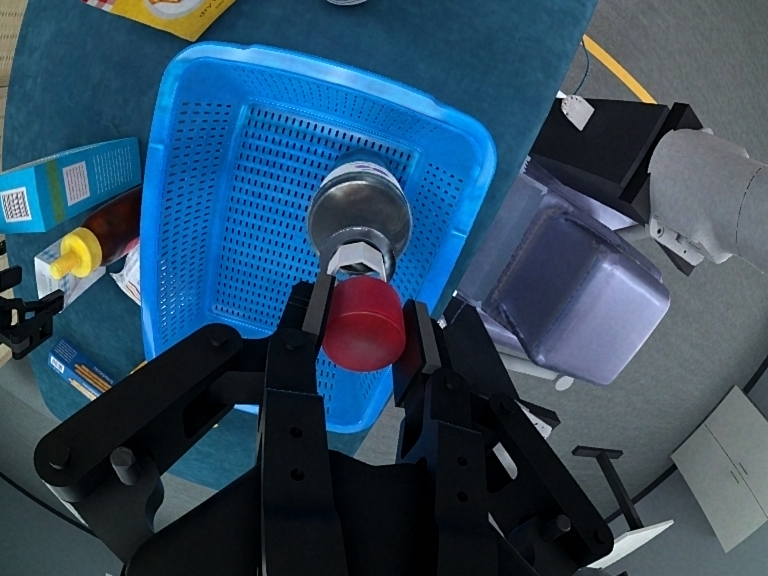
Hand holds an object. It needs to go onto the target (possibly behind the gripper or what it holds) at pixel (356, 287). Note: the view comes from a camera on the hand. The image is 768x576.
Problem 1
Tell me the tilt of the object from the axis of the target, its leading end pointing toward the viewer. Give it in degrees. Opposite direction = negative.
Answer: 4
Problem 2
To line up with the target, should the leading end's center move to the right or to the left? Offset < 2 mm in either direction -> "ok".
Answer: left
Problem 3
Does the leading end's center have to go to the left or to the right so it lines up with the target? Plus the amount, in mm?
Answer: left, 3 mm
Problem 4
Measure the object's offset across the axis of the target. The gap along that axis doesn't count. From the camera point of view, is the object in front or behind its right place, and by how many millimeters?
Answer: Behind, 8 mm
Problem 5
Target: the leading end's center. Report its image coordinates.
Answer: x=363, y=308
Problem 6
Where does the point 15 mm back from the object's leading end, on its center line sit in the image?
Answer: x=363, y=333
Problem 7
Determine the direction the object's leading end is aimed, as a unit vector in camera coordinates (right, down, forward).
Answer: [-0.04, -0.54, 0.84]
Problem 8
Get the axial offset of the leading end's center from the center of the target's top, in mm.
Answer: 4 mm
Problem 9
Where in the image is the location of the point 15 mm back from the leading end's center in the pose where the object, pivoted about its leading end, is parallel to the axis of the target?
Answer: x=363, y=331
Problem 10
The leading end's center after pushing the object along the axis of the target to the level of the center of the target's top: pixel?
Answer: x=363, y=304
